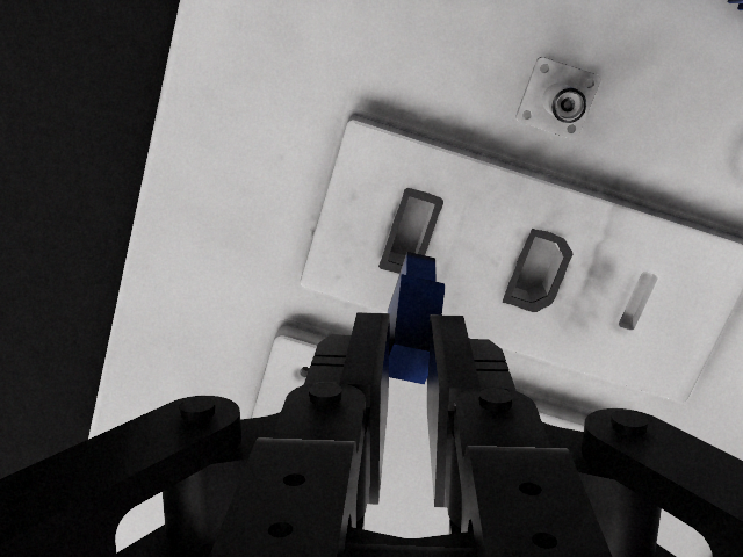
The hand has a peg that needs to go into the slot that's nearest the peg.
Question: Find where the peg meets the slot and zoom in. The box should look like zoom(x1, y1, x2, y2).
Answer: zoom(310, 170, 560, 420)
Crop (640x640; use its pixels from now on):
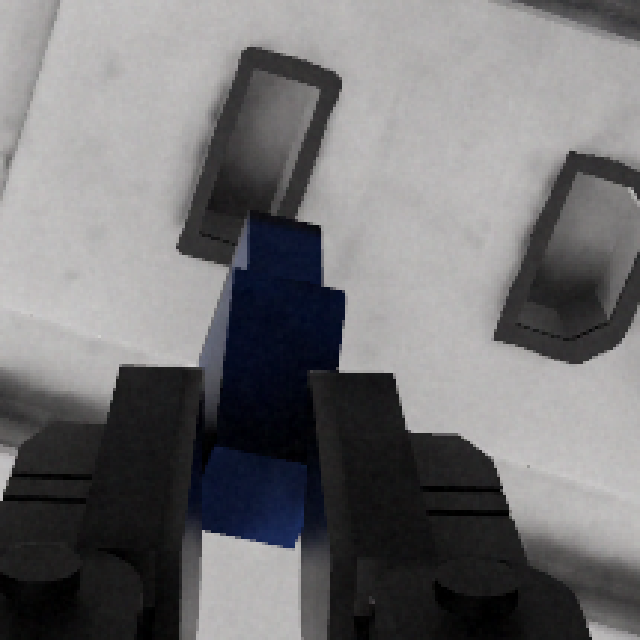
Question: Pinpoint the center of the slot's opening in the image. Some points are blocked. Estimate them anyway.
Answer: (259, 162)
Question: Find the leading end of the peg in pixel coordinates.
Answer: (258, 295)
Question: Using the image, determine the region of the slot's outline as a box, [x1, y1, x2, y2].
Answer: [197, 67, 322, 255]
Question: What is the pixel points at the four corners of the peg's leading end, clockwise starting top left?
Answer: (249, 209), (322, 226), (267, 375), (198, 360)
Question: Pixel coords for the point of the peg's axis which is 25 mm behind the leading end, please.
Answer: (254, 490)
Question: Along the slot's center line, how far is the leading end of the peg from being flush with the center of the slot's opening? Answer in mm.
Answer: 33 mm
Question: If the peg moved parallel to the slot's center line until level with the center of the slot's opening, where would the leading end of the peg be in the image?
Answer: (257, 189)
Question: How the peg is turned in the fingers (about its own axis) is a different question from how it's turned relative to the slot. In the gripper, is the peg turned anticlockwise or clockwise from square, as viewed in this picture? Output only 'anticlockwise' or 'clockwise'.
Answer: clockwise
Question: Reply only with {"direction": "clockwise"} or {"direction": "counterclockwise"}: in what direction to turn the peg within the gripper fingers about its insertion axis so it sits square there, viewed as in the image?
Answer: {"direction": "counterclockwise"}
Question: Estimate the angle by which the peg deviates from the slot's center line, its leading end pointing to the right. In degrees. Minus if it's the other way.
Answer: 1
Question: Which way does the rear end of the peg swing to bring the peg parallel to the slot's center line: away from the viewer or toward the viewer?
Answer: toward
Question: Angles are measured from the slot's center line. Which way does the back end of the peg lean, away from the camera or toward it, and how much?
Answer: Away from the camera, 19 degrees.
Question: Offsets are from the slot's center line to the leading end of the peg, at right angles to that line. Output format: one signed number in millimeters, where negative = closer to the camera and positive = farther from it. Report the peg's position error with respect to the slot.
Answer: 3
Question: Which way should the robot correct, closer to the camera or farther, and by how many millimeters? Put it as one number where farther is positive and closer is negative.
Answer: -3 mm
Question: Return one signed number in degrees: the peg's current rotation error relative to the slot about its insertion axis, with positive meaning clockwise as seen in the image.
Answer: -3
